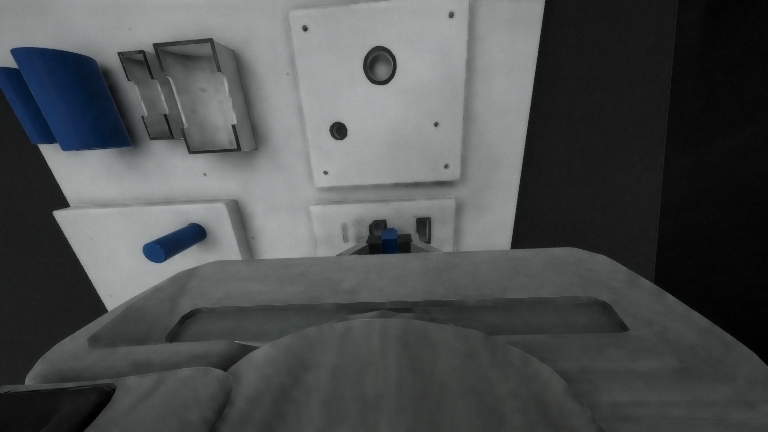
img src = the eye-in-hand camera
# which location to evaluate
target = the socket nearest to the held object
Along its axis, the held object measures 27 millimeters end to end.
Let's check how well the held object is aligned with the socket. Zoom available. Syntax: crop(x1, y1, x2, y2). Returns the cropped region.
crop(340, 190, 440, 290)
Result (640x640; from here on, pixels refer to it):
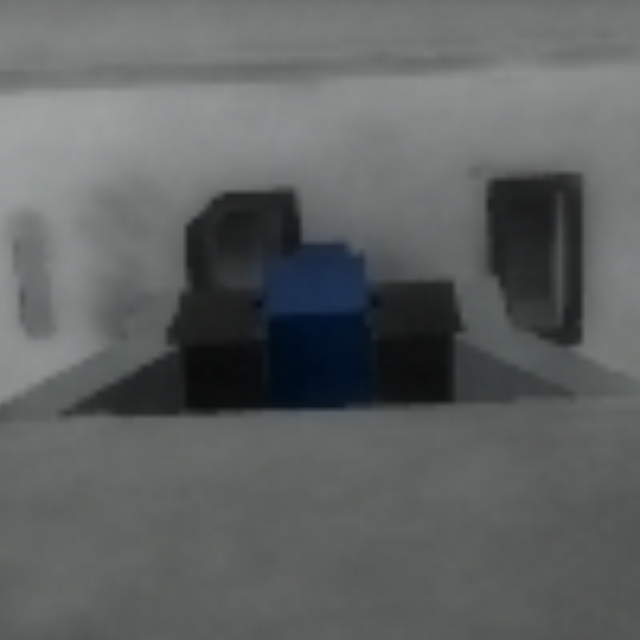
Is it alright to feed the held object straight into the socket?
Not yet. Move the held object 9.9 mm left and 1.3 mm toward the camera. Then push it straight in.
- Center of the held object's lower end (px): (321, 303)
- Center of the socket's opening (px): (246, 275)
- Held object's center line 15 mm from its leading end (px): (321, 355)
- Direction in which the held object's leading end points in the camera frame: [0.03, -0.31, 0.95]
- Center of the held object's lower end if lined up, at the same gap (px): (244, 286)
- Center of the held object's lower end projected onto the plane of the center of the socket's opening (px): (322, 292)
